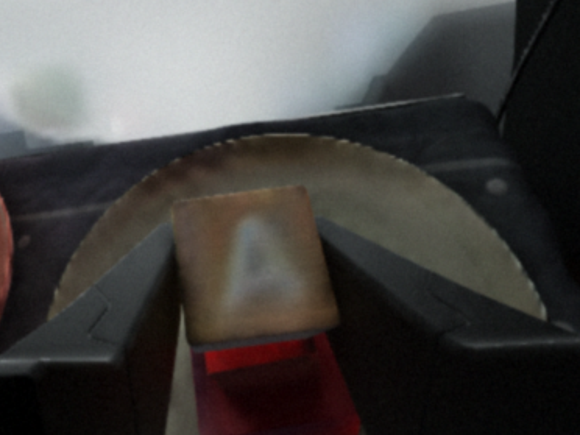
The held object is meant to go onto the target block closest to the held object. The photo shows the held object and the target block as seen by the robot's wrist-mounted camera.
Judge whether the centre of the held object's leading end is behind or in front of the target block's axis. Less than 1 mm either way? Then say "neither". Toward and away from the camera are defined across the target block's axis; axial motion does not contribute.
neither

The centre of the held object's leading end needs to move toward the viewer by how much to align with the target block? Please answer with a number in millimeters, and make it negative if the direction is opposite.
0.0

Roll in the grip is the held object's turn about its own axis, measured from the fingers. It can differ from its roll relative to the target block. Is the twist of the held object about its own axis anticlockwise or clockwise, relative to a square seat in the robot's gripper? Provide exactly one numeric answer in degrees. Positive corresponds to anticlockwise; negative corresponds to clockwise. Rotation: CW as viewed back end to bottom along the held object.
5

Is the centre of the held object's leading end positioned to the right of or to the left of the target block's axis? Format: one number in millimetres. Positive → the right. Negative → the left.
0.1

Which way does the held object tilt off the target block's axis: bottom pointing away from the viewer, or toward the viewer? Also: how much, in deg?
16° away

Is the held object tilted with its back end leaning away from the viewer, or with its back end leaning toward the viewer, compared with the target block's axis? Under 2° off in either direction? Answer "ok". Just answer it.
Toward

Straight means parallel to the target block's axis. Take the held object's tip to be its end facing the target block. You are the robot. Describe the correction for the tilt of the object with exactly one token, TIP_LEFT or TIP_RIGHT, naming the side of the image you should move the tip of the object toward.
TIP_RIGHT

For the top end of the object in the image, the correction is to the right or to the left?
left

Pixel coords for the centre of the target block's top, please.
[250, 309]

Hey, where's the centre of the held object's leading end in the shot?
[241, 285]

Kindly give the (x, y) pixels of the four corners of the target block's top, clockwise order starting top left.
[193, 272], [289, 251], [319, 353], [206, 374]

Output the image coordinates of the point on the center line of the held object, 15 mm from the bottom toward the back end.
[245, 273]

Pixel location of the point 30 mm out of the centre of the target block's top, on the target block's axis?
[232, 263]

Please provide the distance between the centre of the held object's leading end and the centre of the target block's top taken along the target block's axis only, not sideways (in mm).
16.9

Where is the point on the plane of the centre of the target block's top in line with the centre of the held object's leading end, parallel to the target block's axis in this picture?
[251, 309]

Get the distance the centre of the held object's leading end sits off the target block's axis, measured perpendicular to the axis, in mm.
0.1
